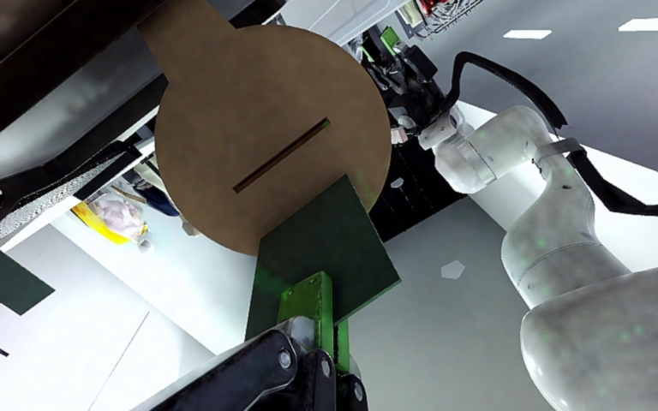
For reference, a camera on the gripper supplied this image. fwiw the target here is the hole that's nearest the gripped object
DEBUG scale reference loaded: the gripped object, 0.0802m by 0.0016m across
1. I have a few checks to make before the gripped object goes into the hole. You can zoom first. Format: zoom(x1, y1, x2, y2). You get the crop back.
zoom(180, 50, 460, 330)
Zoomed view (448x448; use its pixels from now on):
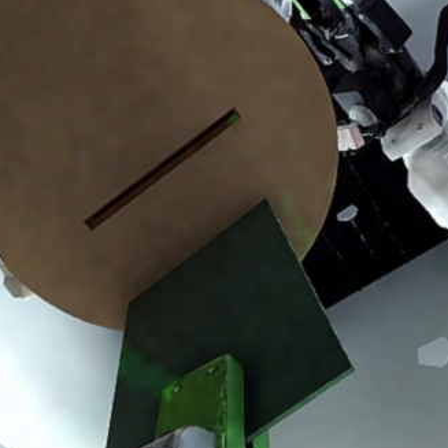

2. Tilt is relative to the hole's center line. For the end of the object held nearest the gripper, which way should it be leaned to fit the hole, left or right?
right

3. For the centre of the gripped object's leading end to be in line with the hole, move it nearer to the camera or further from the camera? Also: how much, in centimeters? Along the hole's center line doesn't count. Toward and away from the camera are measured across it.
Nearer, 3.8 cm

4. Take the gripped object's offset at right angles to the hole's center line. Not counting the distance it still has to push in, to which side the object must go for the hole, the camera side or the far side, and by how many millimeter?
To the camera side, 38 mm.

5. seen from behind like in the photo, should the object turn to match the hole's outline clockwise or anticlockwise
clockwise

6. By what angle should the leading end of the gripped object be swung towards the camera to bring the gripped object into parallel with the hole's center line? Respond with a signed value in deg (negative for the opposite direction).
-3

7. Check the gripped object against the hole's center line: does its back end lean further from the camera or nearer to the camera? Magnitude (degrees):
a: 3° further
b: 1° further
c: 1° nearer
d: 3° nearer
a
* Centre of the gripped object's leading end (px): [196, 253]
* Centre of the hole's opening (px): [161, 169]
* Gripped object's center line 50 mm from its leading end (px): [201, 310]
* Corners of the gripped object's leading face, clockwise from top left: [128, 302], [265, 197], [267, 200], [130, 305]
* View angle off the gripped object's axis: 25°
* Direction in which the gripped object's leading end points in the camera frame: [-0.11, -0.41, 0.91]
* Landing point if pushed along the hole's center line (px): [193, 244]
